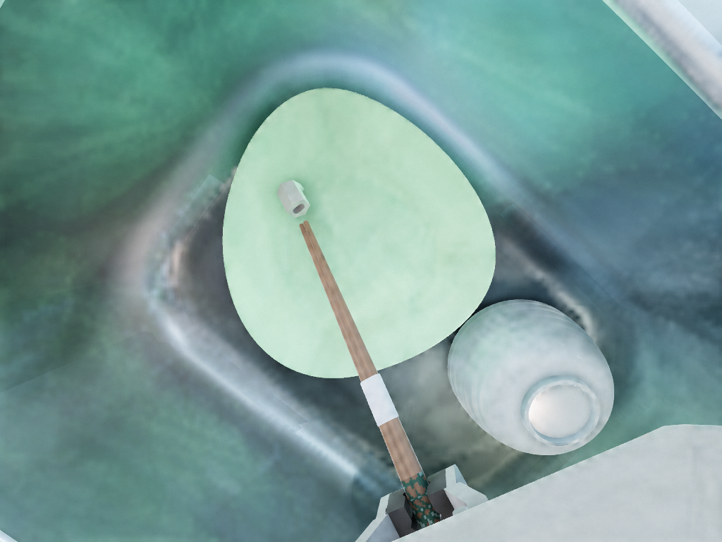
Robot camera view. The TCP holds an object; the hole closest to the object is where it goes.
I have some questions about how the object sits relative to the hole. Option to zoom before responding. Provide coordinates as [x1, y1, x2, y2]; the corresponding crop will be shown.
[260, 170, 360, 270]
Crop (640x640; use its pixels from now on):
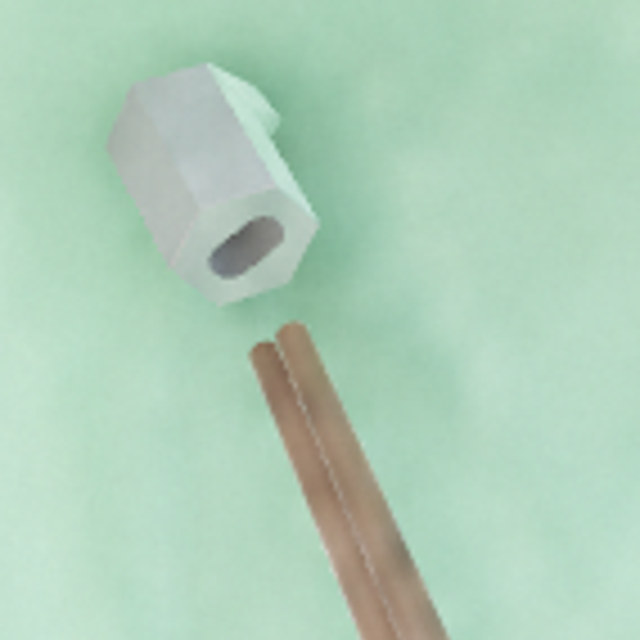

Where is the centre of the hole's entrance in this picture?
(246, 247)

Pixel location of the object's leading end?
(276, 340)

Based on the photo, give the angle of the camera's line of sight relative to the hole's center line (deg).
47°

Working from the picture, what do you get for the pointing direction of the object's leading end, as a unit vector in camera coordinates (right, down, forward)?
[-0.39, -0.79, 0.47]

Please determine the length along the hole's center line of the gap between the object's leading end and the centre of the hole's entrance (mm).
18 mm

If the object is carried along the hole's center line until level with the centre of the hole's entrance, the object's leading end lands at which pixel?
(219, 237)

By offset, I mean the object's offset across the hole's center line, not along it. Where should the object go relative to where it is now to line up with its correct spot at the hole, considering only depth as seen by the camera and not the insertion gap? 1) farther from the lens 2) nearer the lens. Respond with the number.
1

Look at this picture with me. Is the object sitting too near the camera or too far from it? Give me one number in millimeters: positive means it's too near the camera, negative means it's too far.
+4 mm

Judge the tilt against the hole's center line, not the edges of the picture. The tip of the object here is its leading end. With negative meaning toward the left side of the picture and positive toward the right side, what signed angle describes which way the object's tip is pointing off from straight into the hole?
+4°

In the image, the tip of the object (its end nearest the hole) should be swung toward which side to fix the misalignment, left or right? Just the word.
left
